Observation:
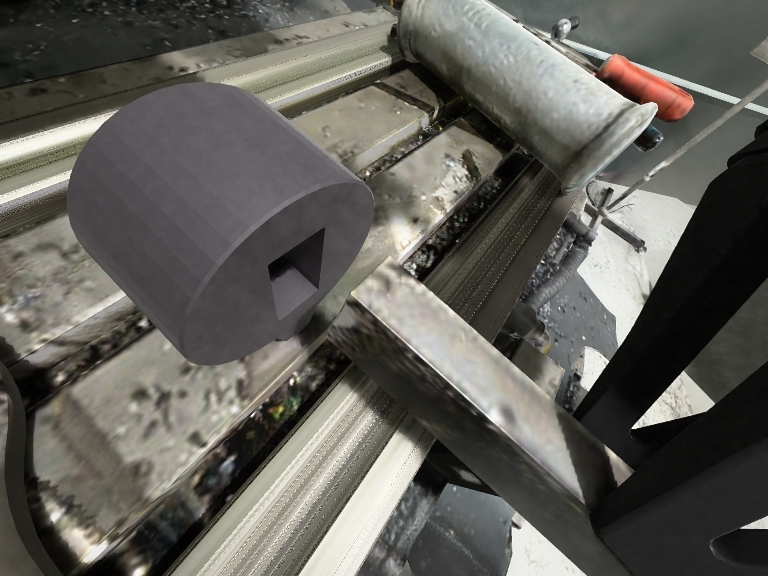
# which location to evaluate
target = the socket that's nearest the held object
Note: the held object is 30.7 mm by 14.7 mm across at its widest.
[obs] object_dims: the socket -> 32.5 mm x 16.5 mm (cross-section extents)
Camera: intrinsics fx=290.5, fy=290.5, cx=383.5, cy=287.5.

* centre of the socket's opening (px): (298, 280)
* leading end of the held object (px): (353, 300)
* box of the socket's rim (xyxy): [267, 226, 325, 322]
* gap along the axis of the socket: 15 mm
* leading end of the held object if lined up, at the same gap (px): (338, 317)
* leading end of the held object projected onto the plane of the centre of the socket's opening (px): (313, 263)
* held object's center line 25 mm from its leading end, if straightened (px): (426, 366)
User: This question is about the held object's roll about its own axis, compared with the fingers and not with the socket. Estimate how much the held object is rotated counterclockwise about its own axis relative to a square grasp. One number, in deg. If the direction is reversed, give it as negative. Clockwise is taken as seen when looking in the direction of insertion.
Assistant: 36
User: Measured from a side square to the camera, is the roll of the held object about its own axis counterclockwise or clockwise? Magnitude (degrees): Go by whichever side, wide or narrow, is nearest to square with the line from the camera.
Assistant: 27° clockwise
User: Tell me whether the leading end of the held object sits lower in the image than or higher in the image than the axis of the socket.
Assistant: higher
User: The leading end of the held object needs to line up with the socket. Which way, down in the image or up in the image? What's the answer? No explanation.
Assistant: down
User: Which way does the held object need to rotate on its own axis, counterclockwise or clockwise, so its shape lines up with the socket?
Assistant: counterclockwise
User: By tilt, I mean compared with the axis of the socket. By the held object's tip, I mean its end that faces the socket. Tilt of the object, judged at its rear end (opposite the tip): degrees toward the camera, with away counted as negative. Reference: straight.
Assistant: -6°
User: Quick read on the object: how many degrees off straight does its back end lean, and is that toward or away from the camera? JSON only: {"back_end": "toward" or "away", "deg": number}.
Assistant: {"back_end": "away", "deg": 6}
